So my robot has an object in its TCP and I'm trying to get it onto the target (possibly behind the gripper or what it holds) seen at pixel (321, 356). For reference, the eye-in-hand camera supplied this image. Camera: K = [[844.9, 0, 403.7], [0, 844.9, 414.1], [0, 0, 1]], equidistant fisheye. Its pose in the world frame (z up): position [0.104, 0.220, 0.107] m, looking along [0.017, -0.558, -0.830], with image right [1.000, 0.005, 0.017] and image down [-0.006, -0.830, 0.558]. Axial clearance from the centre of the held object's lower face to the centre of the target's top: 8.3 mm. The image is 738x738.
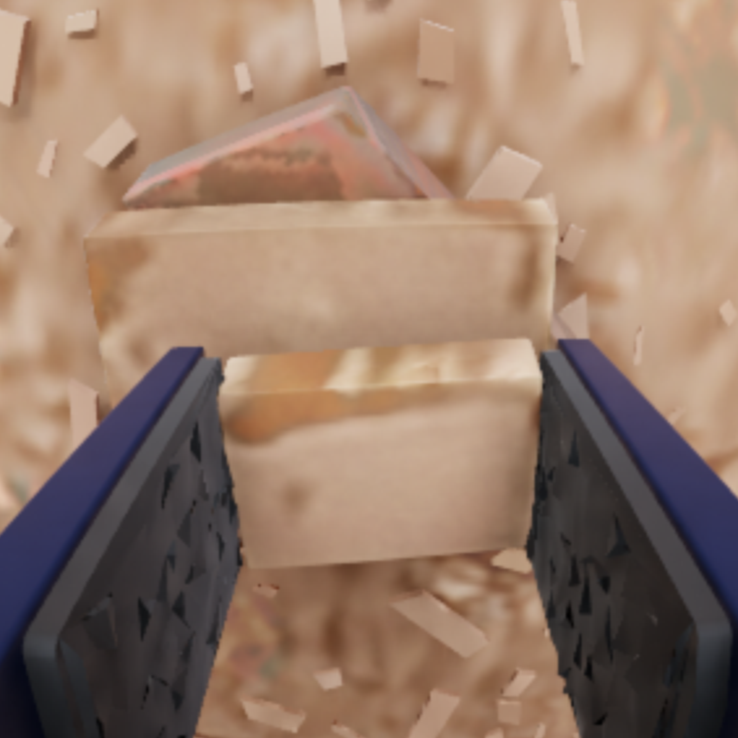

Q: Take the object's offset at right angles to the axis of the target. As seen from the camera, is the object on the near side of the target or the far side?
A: far

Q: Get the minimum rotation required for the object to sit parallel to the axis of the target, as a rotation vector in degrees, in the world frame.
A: [2, 0, 0]

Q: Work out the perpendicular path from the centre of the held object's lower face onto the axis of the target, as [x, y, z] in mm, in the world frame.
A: [-7.2, 6.0, 0.0]

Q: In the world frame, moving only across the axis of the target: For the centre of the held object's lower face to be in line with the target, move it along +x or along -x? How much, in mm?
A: -x, 7.2 mm

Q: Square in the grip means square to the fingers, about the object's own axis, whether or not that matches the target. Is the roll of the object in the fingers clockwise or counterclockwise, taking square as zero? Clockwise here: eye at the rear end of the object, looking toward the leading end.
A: Counterclockwise

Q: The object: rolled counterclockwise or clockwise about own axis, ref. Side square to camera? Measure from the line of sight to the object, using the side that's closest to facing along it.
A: Counterclockwise

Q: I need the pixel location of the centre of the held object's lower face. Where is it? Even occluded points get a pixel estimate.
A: (383, 439)

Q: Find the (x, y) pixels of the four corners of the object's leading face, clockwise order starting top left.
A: (222, 357), (530, 337), (526, 511), (256, 526)

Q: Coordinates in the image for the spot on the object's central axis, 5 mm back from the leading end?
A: (383, 464)

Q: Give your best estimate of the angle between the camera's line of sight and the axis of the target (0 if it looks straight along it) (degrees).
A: 30°

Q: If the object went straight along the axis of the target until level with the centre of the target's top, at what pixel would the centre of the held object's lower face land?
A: (383, 399)
